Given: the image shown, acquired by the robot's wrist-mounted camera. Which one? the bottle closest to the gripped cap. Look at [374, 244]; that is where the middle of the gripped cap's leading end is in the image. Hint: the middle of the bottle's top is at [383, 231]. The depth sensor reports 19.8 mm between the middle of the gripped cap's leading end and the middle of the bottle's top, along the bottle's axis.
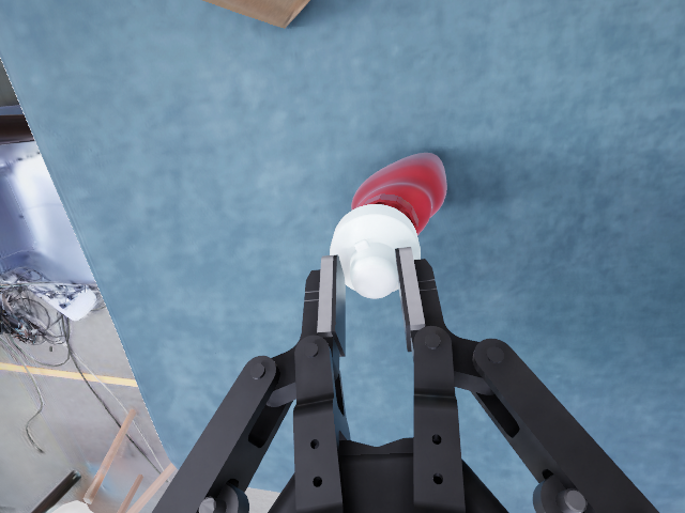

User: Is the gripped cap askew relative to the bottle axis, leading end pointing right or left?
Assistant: left
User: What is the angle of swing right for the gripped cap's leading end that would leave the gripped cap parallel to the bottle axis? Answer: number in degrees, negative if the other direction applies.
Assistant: 9
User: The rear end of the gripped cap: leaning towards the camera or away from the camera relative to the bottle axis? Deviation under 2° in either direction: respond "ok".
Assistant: ok
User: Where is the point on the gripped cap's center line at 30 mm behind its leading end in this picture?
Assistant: [374, 274]
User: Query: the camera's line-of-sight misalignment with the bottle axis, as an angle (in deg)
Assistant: 20°
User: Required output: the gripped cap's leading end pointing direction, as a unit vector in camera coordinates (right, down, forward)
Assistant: [0.09, -0.46, 0.88]
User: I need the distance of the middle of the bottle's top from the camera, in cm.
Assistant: 19.9 cm
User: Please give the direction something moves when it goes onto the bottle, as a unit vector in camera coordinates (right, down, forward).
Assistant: [0.23, -0.39, 0.89]
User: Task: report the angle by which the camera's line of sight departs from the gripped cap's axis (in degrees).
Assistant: 25°
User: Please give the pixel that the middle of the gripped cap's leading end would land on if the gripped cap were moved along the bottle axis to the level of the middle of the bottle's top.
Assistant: [380, 231]
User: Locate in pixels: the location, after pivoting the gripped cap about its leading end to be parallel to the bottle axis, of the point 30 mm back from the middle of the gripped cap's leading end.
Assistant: [364, 269]
